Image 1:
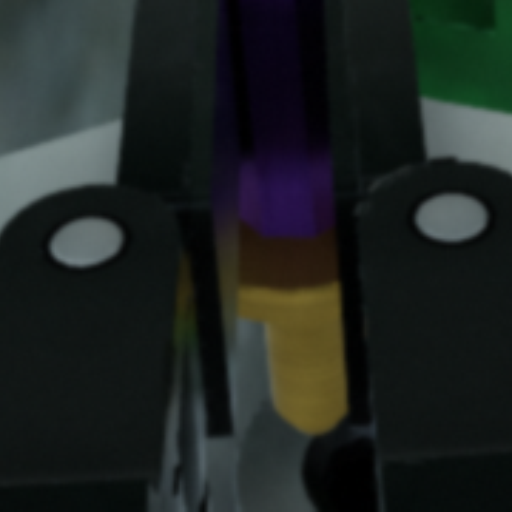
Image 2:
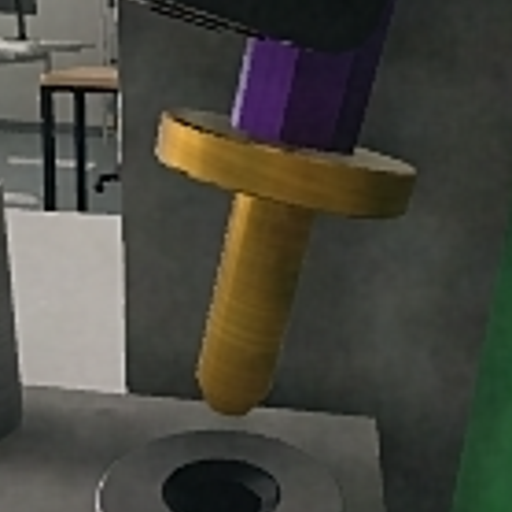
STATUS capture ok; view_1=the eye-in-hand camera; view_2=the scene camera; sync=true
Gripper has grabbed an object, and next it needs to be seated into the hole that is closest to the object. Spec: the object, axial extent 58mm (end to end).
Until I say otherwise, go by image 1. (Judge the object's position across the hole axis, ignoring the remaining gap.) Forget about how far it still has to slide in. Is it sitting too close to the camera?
No
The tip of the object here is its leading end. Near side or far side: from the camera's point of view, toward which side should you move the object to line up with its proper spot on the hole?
Near side
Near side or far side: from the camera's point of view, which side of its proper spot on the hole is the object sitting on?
Far side
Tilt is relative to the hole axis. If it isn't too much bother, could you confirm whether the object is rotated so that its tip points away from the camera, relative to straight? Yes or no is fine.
No
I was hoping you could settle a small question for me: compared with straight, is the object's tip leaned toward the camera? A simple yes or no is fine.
Yes
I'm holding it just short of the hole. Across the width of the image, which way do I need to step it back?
To the right.
